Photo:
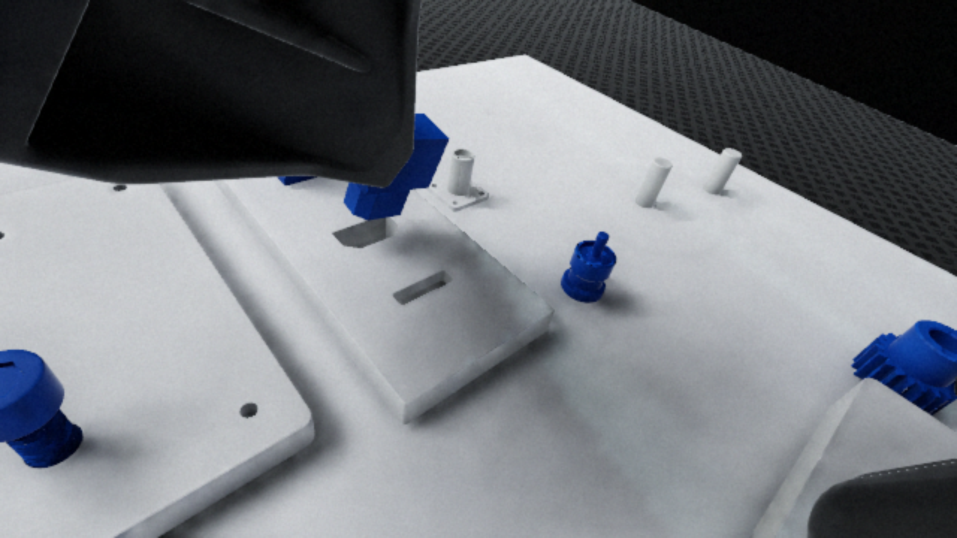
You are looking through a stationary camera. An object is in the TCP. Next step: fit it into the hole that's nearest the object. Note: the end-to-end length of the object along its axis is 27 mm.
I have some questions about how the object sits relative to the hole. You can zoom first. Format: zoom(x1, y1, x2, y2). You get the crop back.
zoom(300, 120, 470, 290)
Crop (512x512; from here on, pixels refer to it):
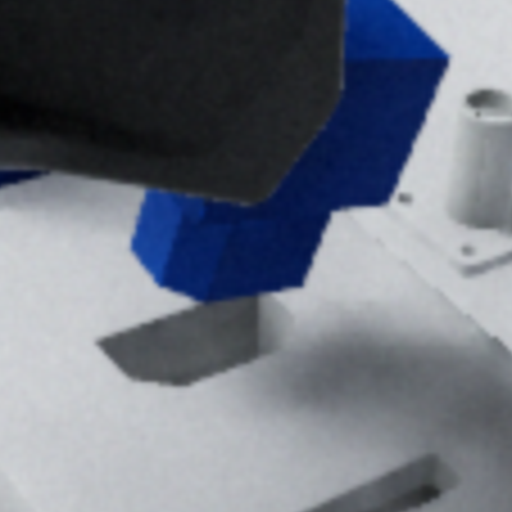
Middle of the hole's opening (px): (207, 337)
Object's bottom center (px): (231, 266)
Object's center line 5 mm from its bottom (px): (245, 224)
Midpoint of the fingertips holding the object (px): (249, 87)
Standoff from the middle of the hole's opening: 9.1 mm
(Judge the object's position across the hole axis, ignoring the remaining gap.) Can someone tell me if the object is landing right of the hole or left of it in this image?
It's landing right of it.
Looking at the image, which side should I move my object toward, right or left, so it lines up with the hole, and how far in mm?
Left, 2.2 mm
